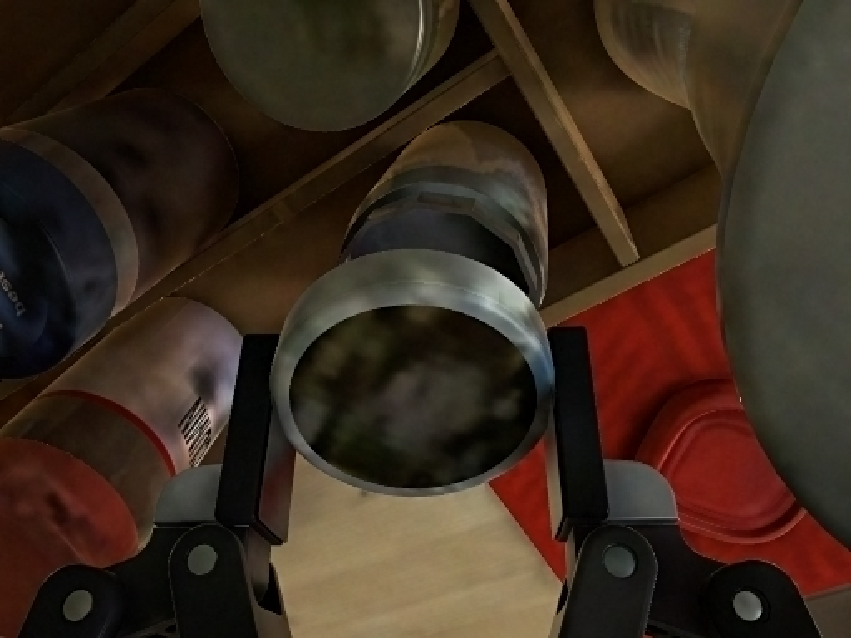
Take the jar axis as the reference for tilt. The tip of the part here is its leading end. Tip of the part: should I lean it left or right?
Right.

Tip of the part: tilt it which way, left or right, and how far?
10° to the right

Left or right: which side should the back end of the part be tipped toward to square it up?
Left

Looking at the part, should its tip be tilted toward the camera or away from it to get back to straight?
away

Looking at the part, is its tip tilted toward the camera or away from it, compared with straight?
toward
